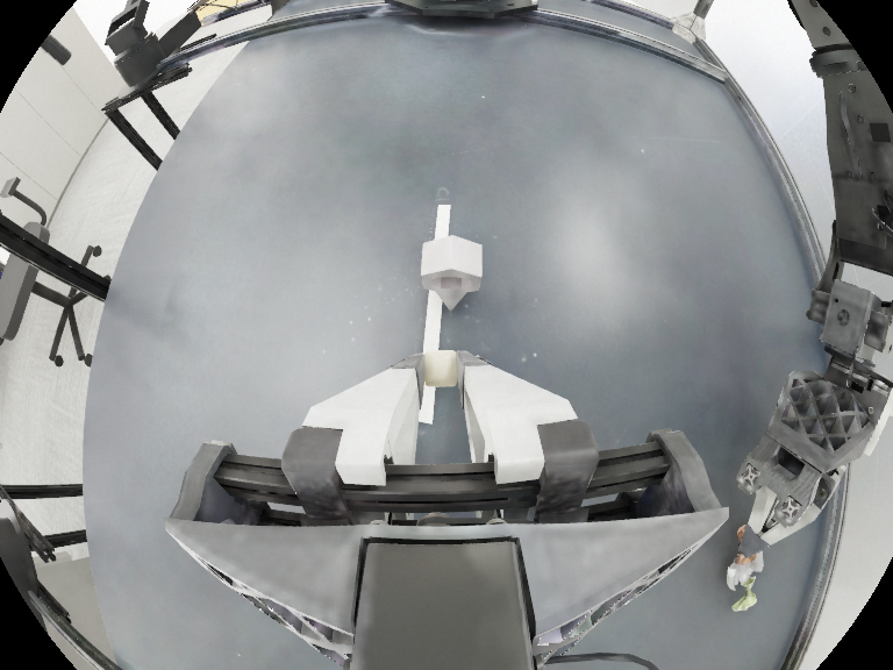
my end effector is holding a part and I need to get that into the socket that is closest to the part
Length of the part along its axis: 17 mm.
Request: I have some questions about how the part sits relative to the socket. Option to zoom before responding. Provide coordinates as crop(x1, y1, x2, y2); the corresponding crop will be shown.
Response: crop(380, 240, 560, 420)
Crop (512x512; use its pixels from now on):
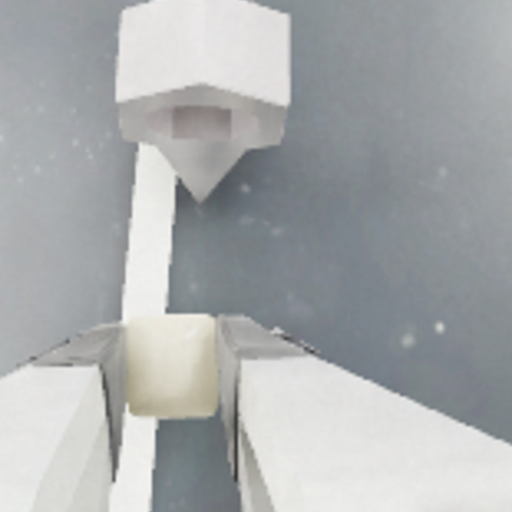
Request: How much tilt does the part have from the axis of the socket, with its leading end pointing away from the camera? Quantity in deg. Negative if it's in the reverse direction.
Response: 0
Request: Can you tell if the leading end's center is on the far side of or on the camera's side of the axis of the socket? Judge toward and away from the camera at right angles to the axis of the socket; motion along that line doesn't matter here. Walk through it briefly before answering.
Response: Leading end at [170, 316], socket at [201, 123]
Gap along the axis ≈ 32.6 mm
Pushed straight in, it lands at [178, 140]
Its miss has a component of 17.3 px away from the camera
Scale that way ≈ 2.2 px/mm
Offset = 17.3 / 2.2 = 7.9 mm
Answer: far side
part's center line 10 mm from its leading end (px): [172, 374]
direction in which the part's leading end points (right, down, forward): [-0.03, -0.97, 0.25]
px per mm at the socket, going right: 5.8
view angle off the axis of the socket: 66°
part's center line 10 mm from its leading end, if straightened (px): [168, 374]
